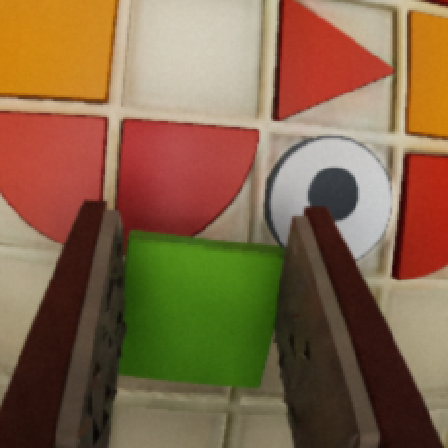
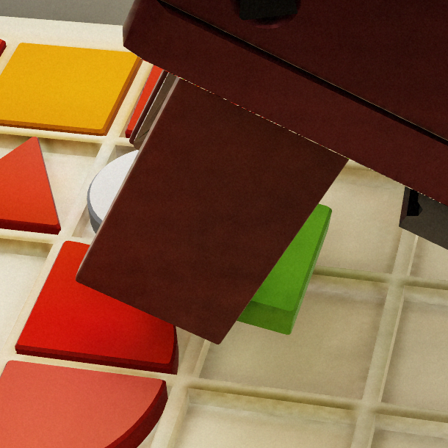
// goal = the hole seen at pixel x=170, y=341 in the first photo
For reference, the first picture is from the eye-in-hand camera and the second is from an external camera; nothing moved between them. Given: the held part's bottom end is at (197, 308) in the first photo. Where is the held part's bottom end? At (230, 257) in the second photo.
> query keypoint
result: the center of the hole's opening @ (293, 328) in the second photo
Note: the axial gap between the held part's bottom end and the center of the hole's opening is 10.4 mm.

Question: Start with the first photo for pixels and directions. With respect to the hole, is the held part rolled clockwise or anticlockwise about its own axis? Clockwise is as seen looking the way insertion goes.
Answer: clockwise
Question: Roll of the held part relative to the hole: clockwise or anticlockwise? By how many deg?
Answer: 2° clockwise
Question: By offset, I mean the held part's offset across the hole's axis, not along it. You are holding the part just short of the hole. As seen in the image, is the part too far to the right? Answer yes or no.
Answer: Yes
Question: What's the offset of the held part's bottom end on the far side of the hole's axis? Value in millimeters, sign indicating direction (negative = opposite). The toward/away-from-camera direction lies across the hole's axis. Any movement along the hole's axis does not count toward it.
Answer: -10.1
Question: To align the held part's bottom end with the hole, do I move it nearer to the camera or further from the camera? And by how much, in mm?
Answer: 10.1 mm further
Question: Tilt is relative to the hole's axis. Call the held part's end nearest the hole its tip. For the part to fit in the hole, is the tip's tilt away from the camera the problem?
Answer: No
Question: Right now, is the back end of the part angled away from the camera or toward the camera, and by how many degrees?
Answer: Away from the camera, 10 degrees
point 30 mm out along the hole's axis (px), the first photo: (167, 416)
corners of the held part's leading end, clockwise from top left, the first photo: (129, 229), (284, 246), (256, 375), (116, 362)
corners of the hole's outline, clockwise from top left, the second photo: (230, 264), (390, 283), (363, 401), (191, 377)
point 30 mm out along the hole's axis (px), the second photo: (287, 182)
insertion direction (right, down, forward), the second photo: [0.05, 0.71, 0.71]
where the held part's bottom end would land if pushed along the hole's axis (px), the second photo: (234, 304)
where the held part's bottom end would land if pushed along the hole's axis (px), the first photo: (195, 292)
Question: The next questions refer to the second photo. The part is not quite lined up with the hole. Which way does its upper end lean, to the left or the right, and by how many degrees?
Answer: To the right, 9°
